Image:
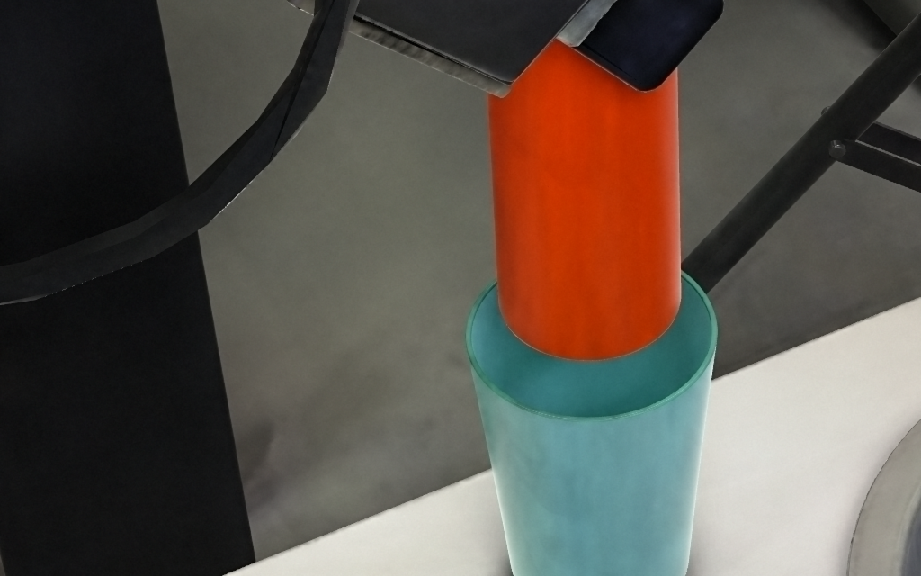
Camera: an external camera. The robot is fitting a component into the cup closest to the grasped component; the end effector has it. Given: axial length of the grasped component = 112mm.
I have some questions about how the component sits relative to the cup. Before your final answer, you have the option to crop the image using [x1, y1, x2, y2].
[250, 10, 790, 550]
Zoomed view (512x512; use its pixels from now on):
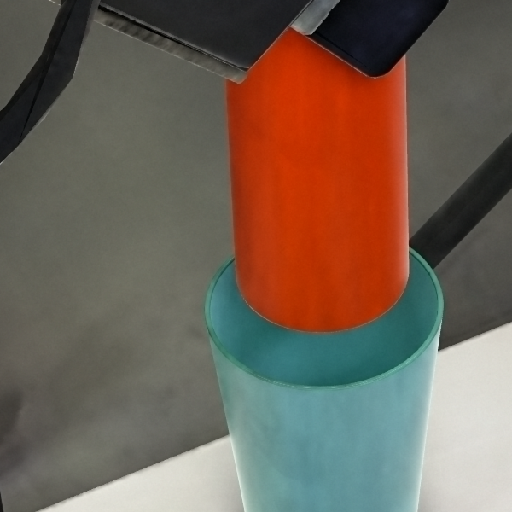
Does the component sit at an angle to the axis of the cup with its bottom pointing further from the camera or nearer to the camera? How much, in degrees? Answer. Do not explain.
nearer, 1°
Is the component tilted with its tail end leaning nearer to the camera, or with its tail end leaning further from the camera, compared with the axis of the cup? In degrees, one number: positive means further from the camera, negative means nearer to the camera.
1
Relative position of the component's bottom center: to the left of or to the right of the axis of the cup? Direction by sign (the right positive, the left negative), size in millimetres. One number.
0
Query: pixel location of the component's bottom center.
[322, 275]
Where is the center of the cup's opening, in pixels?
[323, 303]
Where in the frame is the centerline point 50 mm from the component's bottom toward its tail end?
[315, 84]
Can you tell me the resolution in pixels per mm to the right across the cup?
4.9
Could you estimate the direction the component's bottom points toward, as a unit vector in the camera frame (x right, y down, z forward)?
[0.05, 0.73, 0.68]
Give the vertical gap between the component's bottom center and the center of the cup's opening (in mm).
8 mm
